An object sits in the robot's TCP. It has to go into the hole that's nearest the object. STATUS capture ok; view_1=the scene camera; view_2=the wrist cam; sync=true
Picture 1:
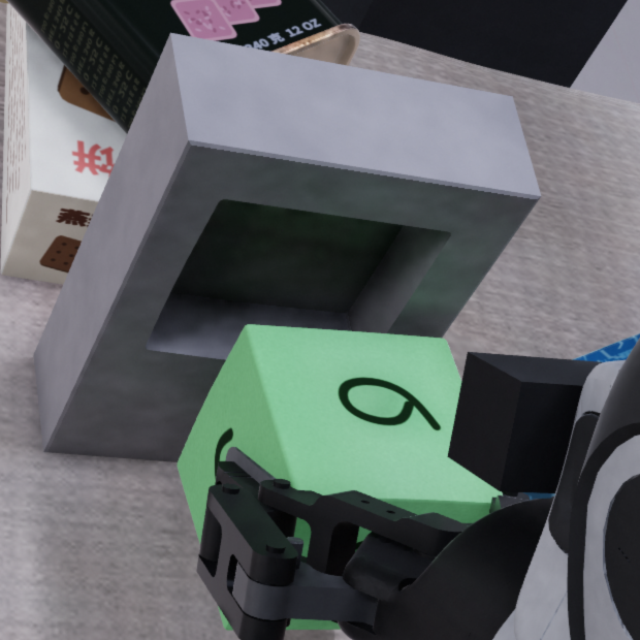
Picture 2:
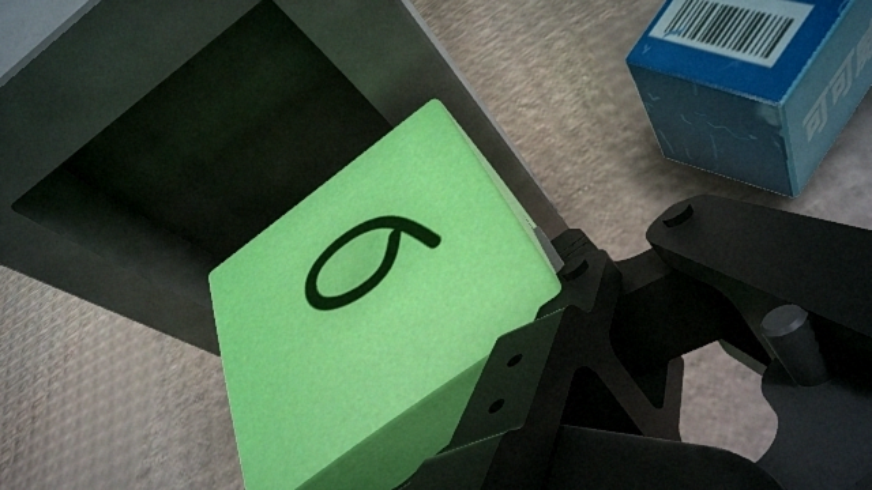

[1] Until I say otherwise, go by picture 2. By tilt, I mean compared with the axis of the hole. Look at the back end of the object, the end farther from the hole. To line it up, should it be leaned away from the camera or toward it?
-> Away
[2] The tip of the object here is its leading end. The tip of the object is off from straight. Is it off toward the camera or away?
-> away
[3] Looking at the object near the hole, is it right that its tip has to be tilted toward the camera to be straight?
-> Yes
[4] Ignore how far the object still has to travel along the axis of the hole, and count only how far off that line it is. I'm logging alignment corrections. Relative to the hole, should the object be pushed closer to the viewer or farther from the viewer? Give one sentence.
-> It should be pushed closer to the viewer.
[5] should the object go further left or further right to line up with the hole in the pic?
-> further left
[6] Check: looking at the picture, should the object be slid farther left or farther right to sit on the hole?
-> Farther left
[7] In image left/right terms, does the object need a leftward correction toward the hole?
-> Yes
